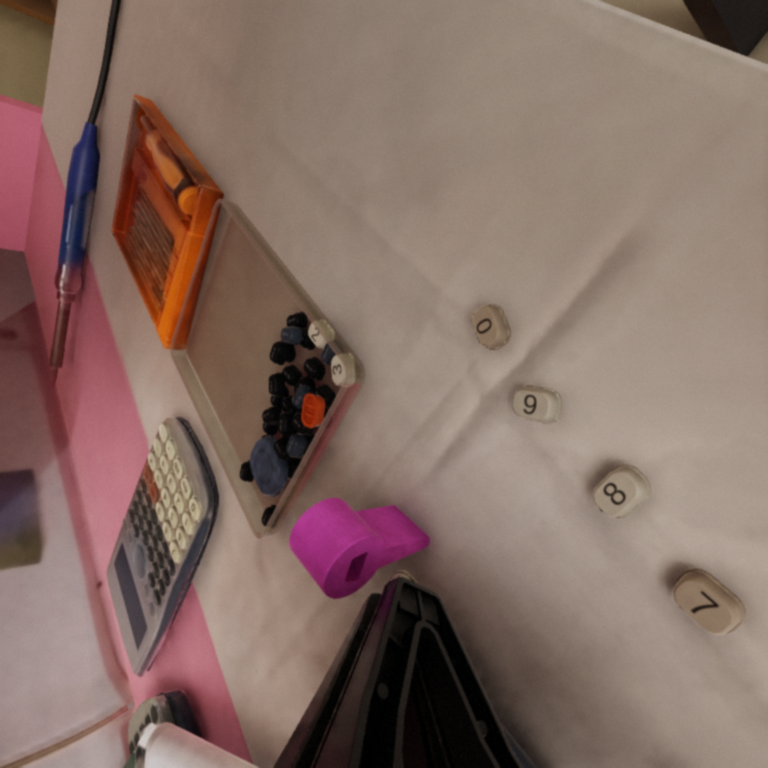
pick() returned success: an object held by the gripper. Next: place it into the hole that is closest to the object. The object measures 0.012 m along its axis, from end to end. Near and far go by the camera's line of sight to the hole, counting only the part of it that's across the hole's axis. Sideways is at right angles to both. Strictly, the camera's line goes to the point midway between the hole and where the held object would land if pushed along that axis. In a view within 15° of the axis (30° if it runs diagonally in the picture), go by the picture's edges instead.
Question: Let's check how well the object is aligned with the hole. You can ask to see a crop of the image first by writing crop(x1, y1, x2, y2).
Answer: crop(330, 500, 450, 620)
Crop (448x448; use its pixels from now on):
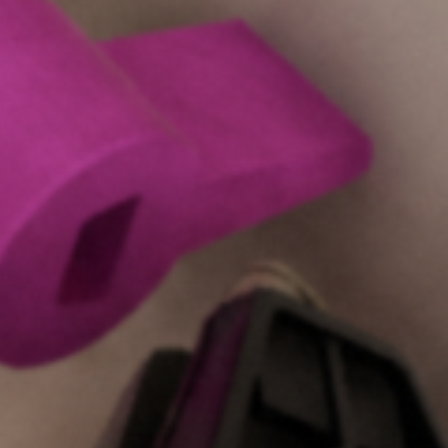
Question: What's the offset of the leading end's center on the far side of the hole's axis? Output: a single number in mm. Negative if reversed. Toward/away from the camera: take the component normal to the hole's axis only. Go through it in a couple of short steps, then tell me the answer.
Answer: Leading end at (223, 290), hole at (95, 255)
Gap along the axis ≈ 4.8 mm
Pushed straight in, it lands at (181, 244)
Its miss has a component of 53.1 px further from the camera
Scale that way ≈ 7.18 px/mm
Offset = 53.1 / 7.18 = 7.4 mm
Answer: 7.4
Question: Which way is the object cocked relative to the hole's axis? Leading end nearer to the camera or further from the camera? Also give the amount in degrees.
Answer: nearer, 21 deg
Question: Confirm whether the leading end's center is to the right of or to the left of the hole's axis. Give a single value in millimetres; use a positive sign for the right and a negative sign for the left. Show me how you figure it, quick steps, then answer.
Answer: Leading end at (223, 290), hole at (95, 255)
Gap along the axis ≈ 4.8 mm
Pushed straight in, it lands at (181, 244)
Its miss has a component of 71.8 px to the right
Scale that way ≈ 14.91 px/mm
Offset = 71.8 / 14.91 = 4.8 mm
Answer: 4.8
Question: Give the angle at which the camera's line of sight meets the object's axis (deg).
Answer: 84 deg
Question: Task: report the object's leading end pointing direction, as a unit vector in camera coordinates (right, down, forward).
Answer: [-0.68, -0.64, 0.36]
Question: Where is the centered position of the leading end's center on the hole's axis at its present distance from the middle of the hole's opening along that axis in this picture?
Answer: (137, 304)
